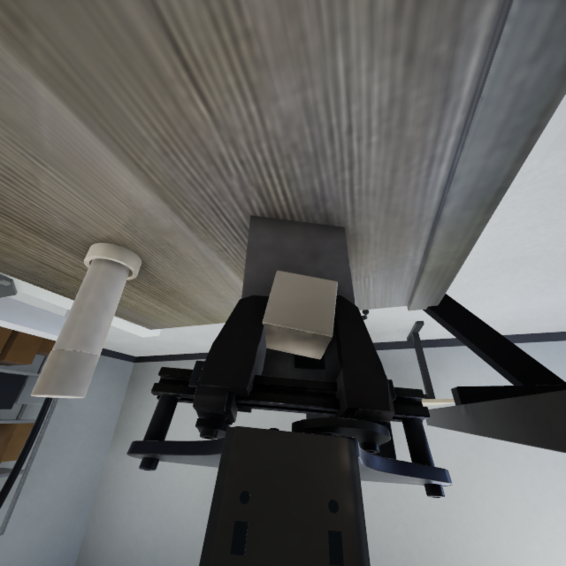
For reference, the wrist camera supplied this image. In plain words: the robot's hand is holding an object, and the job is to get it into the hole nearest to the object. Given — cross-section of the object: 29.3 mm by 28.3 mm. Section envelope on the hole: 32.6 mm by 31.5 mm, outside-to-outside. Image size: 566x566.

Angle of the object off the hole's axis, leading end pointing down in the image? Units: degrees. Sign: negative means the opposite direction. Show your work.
Leading end at (296, 328)
30 mm back along its center line: (302, 300)
If it were straight, that would be at (311, 307)
The difference has a component of 6.5 px up in the image
At about 2.13 px/mm, that's 6.5 / 2.13 = 3.1 mm
Its rear end leans asin(3.1 / 30) = 6° that way, so its leading end points down in the image
Answer: 6
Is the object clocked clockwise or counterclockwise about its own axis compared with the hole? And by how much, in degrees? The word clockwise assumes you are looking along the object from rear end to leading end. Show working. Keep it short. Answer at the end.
Across its leading end, its midline runs from (270, 323) to (323, 334)
Matched to the hole, that would run from (269, 328) to (323, 329)
So it's rolled about 11° clockwise
Answer: 11° clockwise
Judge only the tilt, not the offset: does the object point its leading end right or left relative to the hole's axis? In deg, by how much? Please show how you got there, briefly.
Leading end at (296, 328)
30 mm back along its center line: (302, 300)
If it were straight, that would be at (311, 307)
The difference has a component of 8.0 px left
At about 2.25 px/mm, that's 8.0 / 2.25 = 3.6 mm
Its rear end leans asin(3.6 / 30) = 7° that way, so its leading end points right
Answer: 7° right
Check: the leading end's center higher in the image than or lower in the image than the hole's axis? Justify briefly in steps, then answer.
Leading end at (296, 328), hole at (322, 340)
Gap along the axis ≈ 8.5 mm
Pushed straight in, it lands at (293, 333)
Its miss has a component of 6.0 px up in the image
Scale that way ≈ 1.73 px/mm
Offset = 6.0 / 1.73 = 3.5 mm
Answer: higher
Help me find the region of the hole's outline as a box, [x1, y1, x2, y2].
[293, 312, 352, 370]
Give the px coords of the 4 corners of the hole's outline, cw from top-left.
(293, 312), (346, 316), (352, 370), (294, 368)
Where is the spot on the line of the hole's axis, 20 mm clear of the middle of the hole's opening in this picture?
(333, 330)
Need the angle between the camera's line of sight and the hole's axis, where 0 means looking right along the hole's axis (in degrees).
23
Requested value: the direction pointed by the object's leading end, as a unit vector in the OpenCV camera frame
[-0.04, 0.56, 0.83]
